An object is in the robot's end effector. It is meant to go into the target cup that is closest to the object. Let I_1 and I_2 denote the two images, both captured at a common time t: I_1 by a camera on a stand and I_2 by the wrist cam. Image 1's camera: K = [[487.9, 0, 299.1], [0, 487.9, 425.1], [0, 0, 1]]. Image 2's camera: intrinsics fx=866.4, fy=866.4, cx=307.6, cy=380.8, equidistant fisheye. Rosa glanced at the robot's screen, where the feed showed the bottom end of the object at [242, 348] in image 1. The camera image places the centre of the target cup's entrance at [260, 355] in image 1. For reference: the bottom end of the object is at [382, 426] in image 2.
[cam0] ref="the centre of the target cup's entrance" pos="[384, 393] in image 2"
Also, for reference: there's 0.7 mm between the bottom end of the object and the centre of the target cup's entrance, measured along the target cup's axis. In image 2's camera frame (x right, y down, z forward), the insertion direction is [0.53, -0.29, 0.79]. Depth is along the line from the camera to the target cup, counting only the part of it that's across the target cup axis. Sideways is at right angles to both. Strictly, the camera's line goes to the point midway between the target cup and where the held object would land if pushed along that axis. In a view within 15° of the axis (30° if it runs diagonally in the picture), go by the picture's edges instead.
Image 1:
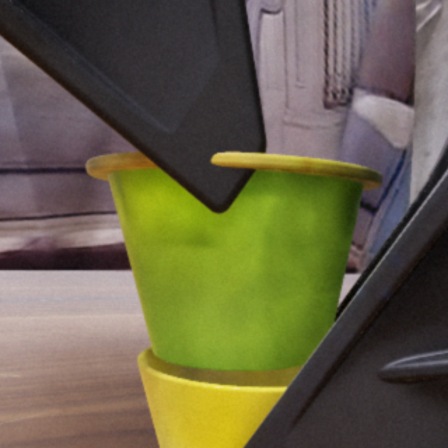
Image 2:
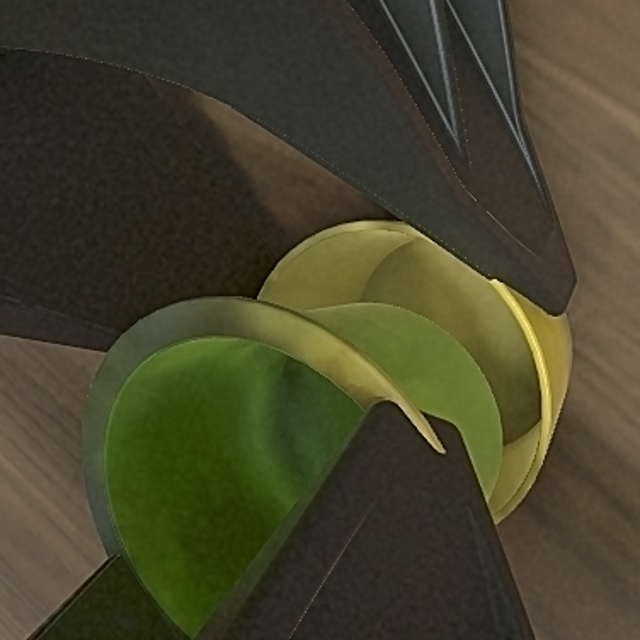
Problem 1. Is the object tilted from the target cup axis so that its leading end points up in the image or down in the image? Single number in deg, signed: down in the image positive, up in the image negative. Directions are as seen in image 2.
-1

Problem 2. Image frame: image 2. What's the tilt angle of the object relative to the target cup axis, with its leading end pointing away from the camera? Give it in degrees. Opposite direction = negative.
0

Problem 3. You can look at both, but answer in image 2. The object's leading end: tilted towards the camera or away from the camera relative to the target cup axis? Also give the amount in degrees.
0°

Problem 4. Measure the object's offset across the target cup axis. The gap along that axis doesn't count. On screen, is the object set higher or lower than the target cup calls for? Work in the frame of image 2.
lower

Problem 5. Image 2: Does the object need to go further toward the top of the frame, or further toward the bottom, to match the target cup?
Further toward the top

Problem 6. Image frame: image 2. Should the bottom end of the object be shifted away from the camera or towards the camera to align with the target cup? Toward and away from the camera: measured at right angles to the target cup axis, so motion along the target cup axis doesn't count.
Towards

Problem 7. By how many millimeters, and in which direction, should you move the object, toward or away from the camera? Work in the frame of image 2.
3.3 mm toward the camera
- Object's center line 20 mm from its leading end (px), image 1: [240, 254]
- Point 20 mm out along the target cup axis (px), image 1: [262, 260]
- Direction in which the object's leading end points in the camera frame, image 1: [-0.03, 0.93, 0.37]
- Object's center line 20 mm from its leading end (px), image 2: [315, 479]
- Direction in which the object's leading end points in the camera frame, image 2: [0.52, -0.31, 0.80]
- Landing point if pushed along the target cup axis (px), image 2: [384, 425]
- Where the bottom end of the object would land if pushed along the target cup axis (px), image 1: [242, 351]
